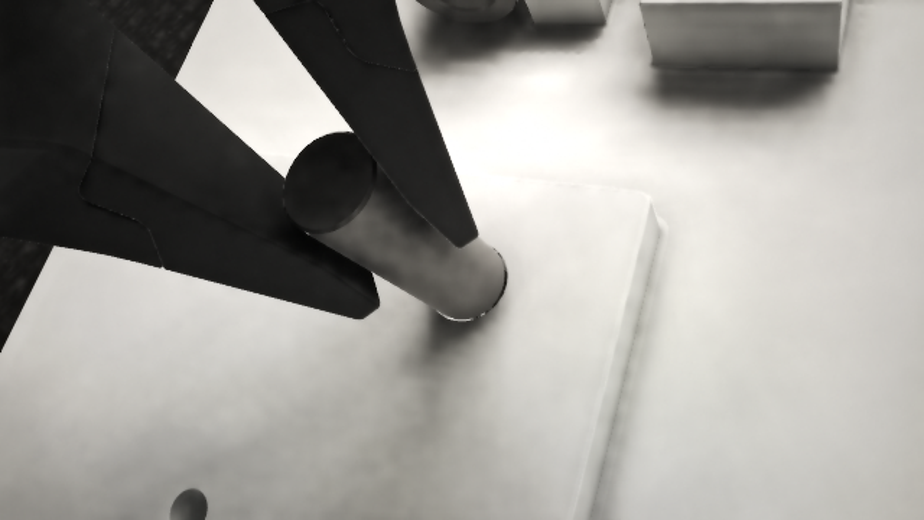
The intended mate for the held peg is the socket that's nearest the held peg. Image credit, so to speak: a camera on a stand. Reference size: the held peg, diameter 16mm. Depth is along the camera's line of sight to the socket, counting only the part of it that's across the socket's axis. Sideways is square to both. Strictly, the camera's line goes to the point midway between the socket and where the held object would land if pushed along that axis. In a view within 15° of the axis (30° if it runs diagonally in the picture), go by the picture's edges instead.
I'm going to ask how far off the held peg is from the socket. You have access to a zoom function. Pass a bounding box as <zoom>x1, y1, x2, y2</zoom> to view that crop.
<zoom>260, 100, 540, 380</zoom>
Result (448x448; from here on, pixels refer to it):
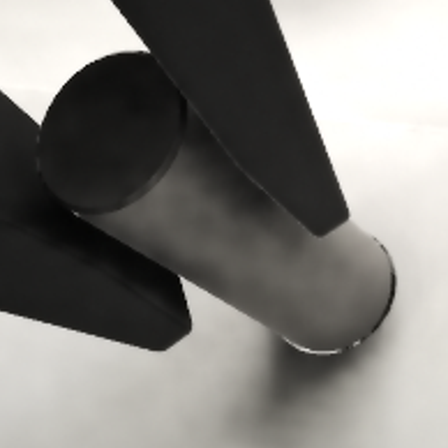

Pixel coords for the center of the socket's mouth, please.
(331,289)

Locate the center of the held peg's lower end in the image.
(331,289)

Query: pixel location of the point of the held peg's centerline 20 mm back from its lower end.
(257,235)

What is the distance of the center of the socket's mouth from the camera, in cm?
15.9 cm

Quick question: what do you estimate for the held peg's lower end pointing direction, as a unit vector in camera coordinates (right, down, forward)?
[0.41, 0.31, 0.86]

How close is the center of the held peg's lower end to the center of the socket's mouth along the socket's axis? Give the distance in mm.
3 mm

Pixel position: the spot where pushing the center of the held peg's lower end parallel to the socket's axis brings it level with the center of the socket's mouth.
(339,298)

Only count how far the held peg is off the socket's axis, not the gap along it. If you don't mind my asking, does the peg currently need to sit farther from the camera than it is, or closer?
farther

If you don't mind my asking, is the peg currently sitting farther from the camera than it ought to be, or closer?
closer

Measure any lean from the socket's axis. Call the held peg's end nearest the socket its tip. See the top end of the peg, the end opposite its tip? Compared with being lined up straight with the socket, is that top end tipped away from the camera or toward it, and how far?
Toward the camera, 2 degrees.

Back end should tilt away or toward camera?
away

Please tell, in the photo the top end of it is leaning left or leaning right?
left

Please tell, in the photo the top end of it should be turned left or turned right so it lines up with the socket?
right
